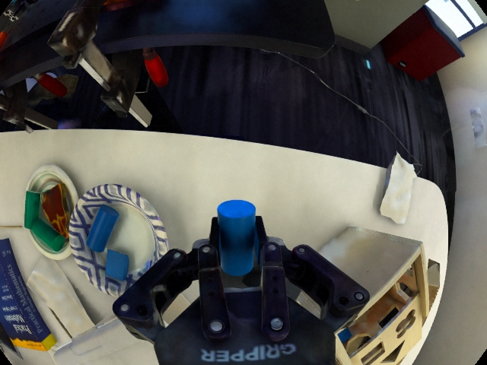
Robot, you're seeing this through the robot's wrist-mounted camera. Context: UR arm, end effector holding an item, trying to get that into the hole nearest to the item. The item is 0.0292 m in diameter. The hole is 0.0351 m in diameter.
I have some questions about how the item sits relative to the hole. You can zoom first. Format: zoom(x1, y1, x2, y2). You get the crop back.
zoom(180, 170, 310, 300)
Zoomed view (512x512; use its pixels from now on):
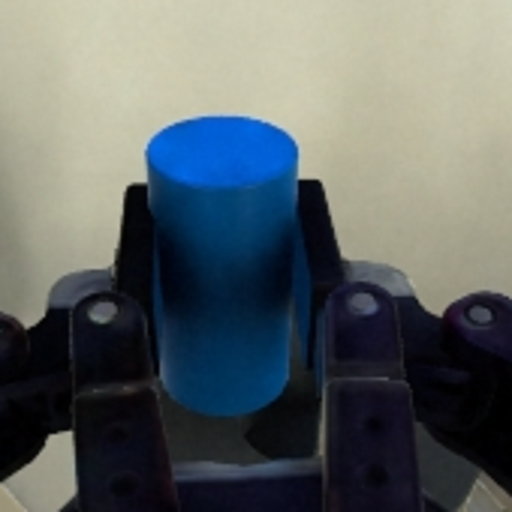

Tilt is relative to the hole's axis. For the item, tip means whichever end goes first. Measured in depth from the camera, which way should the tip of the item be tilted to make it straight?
Away from the camera

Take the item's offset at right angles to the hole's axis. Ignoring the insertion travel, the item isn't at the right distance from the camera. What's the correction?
Move it farther from the camera.
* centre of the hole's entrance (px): (307, 410)
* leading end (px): (224, 372)
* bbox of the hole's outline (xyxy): [236, 358, 379, 468]
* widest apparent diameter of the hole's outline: 143 px
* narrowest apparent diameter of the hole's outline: 110 px
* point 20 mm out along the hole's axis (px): (312, 359)
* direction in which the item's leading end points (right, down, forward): [-0.01, 0.93, 0.36]
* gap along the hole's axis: 16 mm
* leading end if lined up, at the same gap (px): (311, 369)
